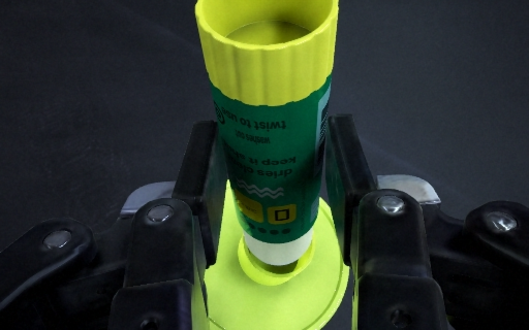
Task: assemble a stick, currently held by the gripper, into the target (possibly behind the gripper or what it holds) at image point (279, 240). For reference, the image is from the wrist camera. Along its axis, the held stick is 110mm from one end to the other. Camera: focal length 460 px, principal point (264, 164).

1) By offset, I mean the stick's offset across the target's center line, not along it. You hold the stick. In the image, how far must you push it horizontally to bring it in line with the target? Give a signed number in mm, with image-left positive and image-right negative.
-1.5 mm
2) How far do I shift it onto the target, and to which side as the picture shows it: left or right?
1.5 mm to the right
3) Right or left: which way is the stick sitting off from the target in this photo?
left
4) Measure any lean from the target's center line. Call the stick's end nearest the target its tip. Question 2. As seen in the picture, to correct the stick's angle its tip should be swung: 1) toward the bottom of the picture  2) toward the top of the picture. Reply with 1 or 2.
2
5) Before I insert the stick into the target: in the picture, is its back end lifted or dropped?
Lifted
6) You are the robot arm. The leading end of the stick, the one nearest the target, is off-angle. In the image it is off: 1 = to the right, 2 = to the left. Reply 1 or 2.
1
